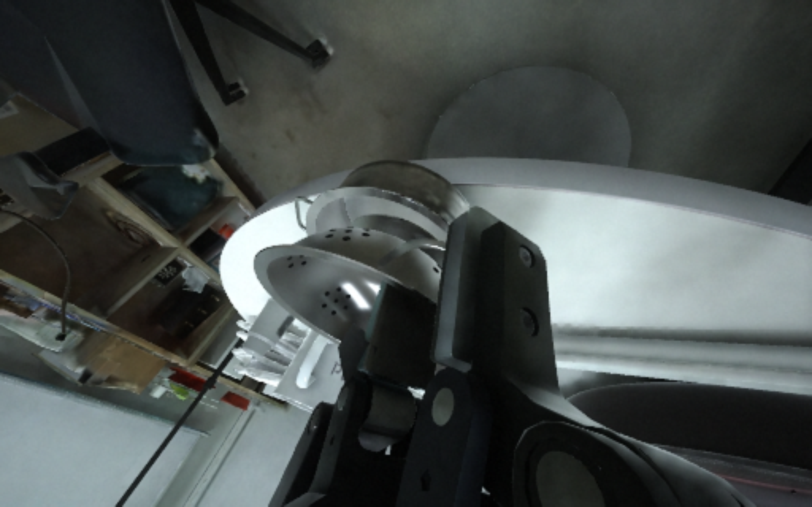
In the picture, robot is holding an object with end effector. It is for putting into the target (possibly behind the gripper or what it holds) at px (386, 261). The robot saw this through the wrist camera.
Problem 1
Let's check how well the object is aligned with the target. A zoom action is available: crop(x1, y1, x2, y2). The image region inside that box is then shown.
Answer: crop(210, 80, 620, 490)
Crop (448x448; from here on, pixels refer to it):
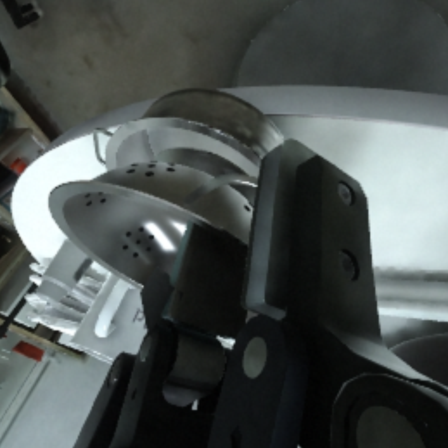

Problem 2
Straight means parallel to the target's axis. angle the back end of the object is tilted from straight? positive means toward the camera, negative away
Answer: -3°

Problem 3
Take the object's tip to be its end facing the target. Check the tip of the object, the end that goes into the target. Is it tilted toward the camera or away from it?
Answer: Toward the camera

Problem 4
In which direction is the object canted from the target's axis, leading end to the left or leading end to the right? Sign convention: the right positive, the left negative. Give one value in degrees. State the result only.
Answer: +1

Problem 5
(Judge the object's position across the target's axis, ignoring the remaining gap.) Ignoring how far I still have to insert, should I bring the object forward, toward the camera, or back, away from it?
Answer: I should bring it back.

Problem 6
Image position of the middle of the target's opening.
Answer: [192, 199]

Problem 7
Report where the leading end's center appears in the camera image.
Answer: [205, 193]

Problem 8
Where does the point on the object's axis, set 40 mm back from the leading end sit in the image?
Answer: [167, 270]

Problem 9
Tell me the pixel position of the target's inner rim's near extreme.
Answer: [218, 141]

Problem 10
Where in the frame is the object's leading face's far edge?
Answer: [193, 218]

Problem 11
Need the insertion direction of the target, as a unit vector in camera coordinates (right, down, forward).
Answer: [0.32, -0.73, 0.60]

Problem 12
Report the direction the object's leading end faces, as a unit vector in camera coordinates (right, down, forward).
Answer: [0.35, -0.75, 0.56]

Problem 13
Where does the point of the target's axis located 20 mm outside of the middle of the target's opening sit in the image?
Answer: [177, 230]

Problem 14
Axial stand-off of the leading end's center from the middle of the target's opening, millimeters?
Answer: 5 mm

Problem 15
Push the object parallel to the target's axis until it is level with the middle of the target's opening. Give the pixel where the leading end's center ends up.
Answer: [209, 185]

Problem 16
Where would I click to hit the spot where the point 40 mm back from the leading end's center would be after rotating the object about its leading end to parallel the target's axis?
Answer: [170, 269]

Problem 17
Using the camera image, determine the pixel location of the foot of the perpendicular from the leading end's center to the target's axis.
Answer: [189, 206]

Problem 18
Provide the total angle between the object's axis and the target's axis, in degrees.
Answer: 3°
